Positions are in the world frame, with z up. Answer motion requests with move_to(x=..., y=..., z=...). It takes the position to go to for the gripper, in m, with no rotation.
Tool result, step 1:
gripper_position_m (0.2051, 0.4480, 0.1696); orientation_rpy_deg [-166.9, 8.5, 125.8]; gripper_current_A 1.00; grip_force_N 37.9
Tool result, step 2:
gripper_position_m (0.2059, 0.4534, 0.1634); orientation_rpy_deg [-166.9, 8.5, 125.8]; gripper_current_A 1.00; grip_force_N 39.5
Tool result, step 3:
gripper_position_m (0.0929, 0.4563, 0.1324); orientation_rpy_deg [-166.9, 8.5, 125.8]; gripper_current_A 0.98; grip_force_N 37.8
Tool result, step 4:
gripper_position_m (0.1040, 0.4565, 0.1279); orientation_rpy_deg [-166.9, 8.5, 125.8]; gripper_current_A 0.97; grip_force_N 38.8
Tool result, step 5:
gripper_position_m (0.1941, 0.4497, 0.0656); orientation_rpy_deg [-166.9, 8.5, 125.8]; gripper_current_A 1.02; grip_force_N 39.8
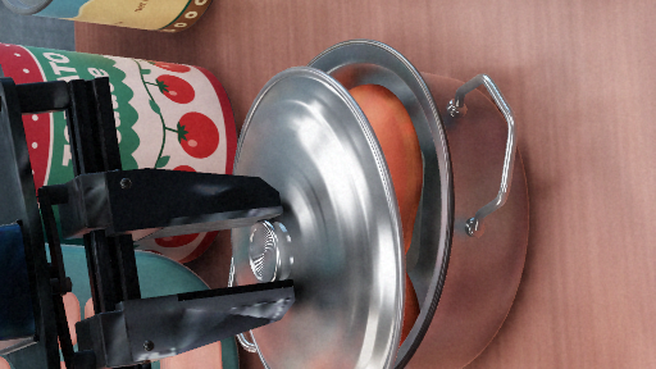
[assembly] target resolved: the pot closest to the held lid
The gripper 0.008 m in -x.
move_to(x=0.1861, y=0.4497, z=0.0656)

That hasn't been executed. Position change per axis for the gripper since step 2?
(-0.0118, -0.0037, -0.0978)

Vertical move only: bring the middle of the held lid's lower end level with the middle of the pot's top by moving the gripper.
move_to(x=0.1941, y=0.4497, z=0.0470)
